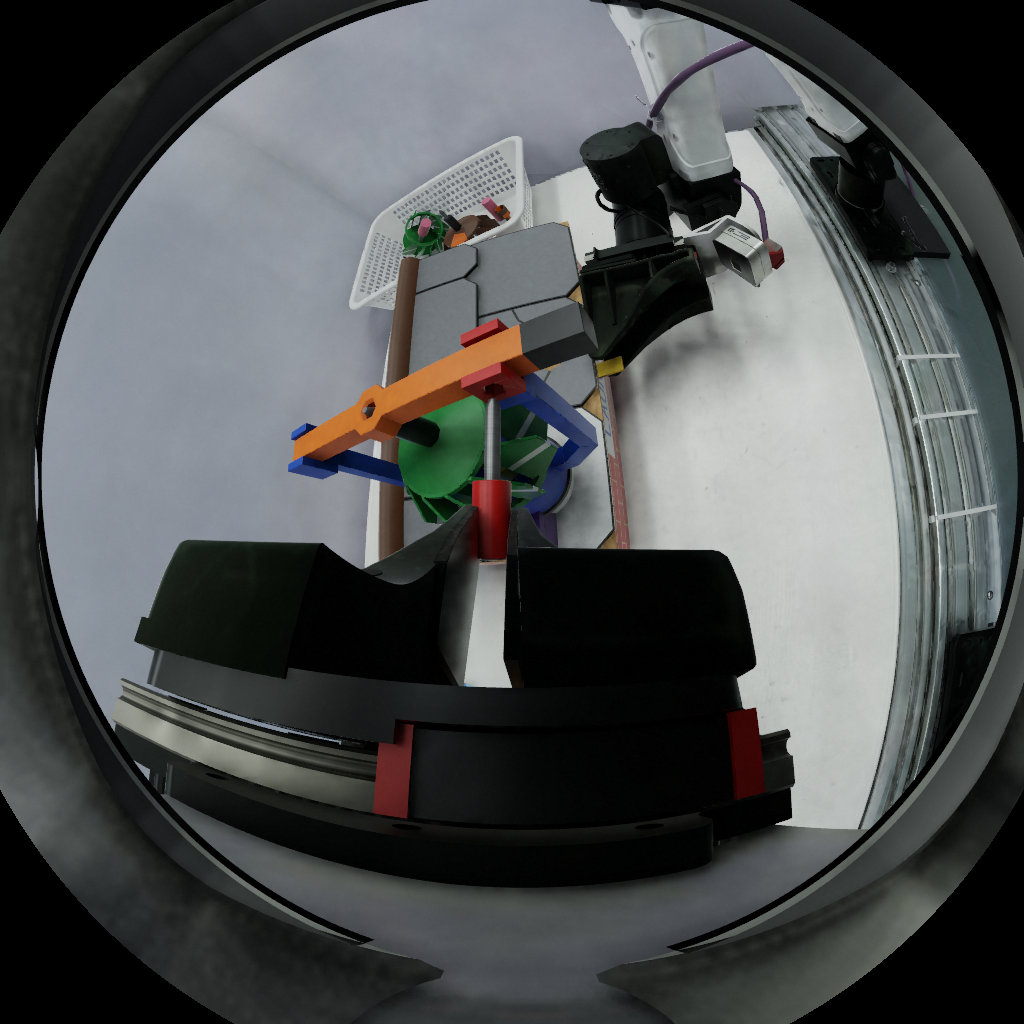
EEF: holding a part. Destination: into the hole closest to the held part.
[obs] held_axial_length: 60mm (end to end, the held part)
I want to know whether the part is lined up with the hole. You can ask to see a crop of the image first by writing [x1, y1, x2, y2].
[440, 360, 540, 460]
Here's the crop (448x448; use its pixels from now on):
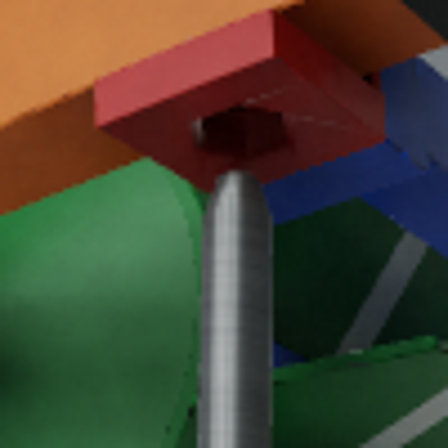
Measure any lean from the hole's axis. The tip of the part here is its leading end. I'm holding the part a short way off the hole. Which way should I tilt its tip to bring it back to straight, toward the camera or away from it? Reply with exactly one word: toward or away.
away
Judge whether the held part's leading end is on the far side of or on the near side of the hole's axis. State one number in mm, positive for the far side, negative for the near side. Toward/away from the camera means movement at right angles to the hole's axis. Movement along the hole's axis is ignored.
2
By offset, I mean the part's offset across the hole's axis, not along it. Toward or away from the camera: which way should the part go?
Toward the camera
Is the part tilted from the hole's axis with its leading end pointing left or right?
Right
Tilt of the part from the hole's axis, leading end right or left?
Right
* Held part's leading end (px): [238, 175]
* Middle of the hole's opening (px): [242, 133]
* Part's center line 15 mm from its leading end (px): [235, 345]
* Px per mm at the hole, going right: 11.8
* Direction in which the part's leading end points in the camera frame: [0.01, -1.00, 0.03]
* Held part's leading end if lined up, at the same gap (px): [244, 163]
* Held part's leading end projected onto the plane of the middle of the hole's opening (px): [236, 146]
